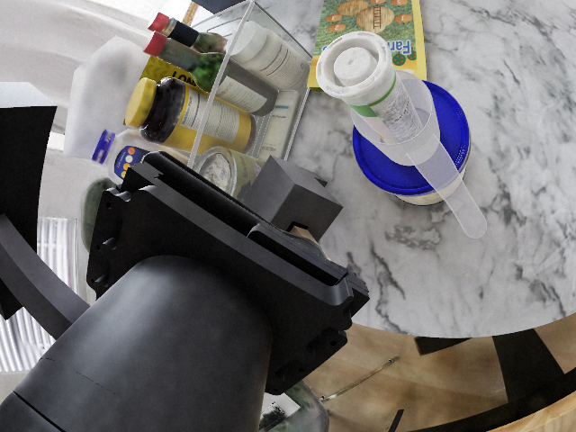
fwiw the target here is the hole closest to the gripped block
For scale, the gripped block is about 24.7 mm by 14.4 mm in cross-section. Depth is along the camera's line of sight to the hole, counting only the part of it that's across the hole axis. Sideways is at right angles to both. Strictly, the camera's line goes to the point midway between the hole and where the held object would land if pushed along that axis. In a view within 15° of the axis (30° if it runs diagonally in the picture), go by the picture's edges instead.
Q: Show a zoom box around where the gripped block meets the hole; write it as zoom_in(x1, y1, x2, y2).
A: zoom_in(230, 180, 330, 280)
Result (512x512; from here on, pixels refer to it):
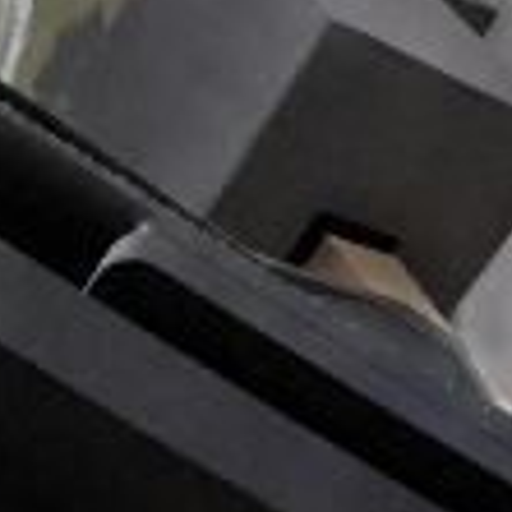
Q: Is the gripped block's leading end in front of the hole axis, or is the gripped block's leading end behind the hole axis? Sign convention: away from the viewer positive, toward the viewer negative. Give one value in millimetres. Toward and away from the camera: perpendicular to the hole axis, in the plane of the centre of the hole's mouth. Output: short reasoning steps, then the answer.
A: Leading end at (316, 308), hole at (313, 293)
Gap along the axis ≈ 1.5 mm
Pushed straight in, it lands at (313, 302)
Its miss has a component of 7.7 px away from the viewer
Scale that way ≈ 4.71 px/mm
Offset = 7.7 / 4.71 = 1.6 mm
=> 1.6
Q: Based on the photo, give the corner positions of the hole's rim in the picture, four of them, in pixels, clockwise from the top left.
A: (319, 209), (401, 239), (307, 370), (224, 347)
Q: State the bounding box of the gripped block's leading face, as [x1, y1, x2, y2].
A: [236, 232, 396, 377]
